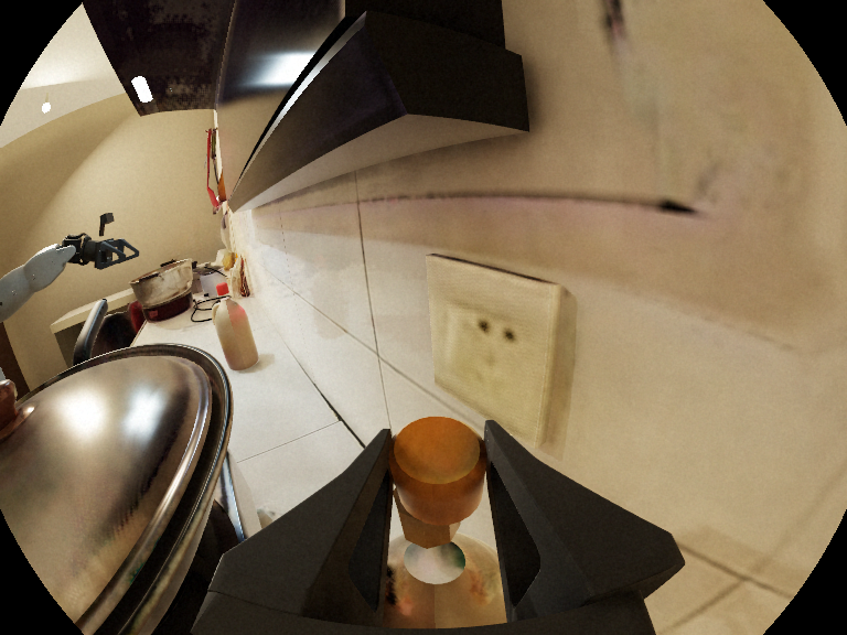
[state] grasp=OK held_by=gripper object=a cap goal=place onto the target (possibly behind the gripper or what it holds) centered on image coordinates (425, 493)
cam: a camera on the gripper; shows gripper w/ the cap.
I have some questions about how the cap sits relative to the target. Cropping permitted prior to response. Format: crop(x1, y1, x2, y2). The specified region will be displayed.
crop(350, 430, 520, 600)
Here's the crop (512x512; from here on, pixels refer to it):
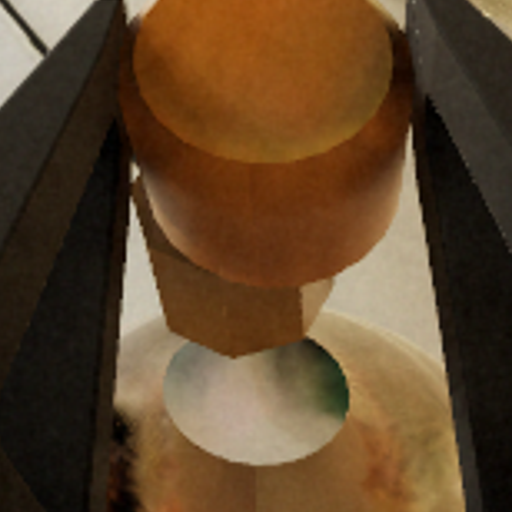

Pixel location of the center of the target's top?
(229, 192)

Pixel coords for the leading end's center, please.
(273, 175)

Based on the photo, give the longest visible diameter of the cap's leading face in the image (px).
256 px

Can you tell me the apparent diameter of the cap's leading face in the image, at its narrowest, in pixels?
212 px

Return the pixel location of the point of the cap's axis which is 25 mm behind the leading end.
(276, 71)

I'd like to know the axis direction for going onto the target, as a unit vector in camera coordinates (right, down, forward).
[0.08, 0.92, 0.37]

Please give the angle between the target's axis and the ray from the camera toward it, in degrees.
37 deg

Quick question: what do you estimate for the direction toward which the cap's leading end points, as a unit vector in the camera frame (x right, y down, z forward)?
[0.03, 0.86, 0.51]

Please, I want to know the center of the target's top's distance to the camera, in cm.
14.1 cm

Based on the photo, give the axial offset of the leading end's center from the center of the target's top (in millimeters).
7.0 mm

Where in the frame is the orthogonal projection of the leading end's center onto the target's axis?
(225, 162)

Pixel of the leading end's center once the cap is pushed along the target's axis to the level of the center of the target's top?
(276, 204)

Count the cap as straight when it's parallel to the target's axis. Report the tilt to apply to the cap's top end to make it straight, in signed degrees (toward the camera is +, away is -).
-9°

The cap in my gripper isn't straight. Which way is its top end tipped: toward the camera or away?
Toward the camera.

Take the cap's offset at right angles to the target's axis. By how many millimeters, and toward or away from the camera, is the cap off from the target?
3.1 mm toward the camera.

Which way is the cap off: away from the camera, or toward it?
toward
